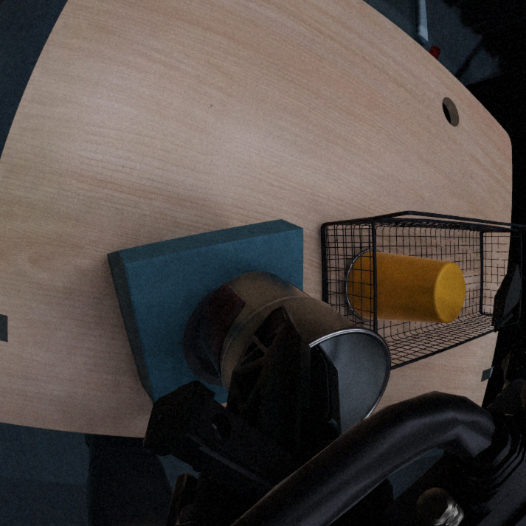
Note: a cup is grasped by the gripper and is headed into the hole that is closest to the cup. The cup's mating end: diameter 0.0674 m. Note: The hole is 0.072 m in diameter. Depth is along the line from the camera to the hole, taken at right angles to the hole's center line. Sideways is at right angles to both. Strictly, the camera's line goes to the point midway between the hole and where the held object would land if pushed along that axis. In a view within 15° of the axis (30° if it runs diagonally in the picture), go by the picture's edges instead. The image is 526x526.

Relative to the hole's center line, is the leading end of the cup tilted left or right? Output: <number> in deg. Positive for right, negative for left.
2

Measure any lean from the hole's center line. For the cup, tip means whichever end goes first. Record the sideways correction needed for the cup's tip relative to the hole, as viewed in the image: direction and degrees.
Left, 2°

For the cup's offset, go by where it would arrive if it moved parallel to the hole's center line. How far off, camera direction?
21 mm too close to the camera.

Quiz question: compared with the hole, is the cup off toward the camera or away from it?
Toward it

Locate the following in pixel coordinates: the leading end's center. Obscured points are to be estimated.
(249, 318)

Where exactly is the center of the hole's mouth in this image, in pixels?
(242, 335)

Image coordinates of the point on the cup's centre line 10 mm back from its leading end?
(256, 326)

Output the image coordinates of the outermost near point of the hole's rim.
(211, 303)

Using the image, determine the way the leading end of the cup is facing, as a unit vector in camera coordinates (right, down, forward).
[-0.39, -0.43, 0.82]

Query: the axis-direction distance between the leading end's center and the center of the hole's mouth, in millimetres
19 mm

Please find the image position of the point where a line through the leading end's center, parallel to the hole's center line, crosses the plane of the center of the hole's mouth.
(237, 306)
